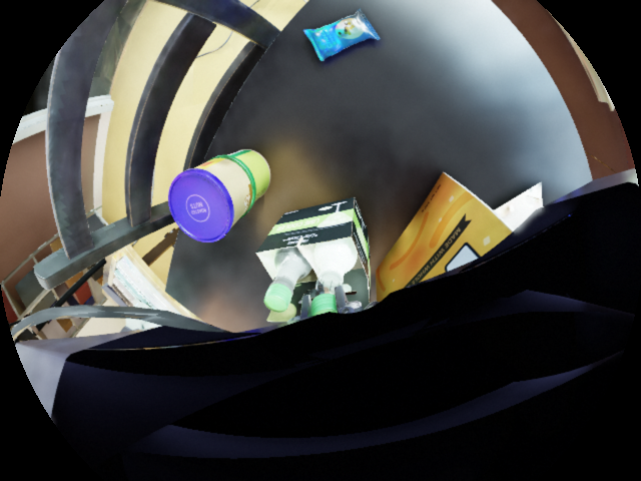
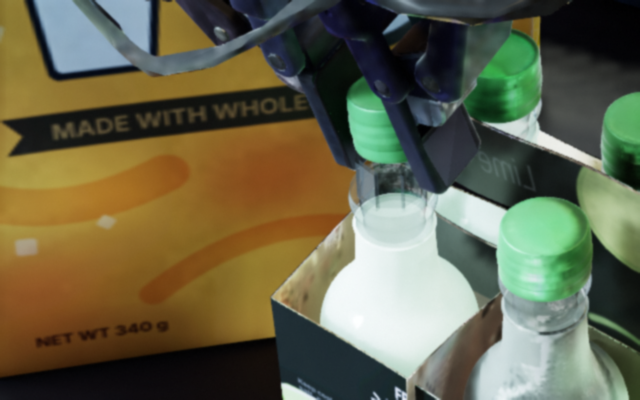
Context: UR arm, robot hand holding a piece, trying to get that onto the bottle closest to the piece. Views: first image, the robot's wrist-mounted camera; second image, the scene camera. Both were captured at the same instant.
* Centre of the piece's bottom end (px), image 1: (325, 302)
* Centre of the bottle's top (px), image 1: (326, 298)
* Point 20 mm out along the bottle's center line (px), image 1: (323, 315)
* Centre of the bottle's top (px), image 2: (390, 152)
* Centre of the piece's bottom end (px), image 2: (399, 141)
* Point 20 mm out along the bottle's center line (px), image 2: (388, 98)
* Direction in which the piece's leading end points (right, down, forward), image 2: [0.17, 0.83, 0.53]
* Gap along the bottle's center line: 0.30 cm
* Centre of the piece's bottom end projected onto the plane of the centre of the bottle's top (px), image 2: (399, 149)
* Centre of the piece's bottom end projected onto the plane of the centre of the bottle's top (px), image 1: (326, 300)
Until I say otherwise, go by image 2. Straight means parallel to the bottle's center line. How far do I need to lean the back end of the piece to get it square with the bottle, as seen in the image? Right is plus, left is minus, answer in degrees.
6°
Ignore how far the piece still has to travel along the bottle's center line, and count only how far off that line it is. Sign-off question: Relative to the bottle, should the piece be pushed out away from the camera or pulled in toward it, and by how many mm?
In toward the camera, 1.1 mm
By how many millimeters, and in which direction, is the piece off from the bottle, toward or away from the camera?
1.1 mm away from the camera
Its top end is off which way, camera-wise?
Away from the camera.
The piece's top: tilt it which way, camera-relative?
Toward the camera.
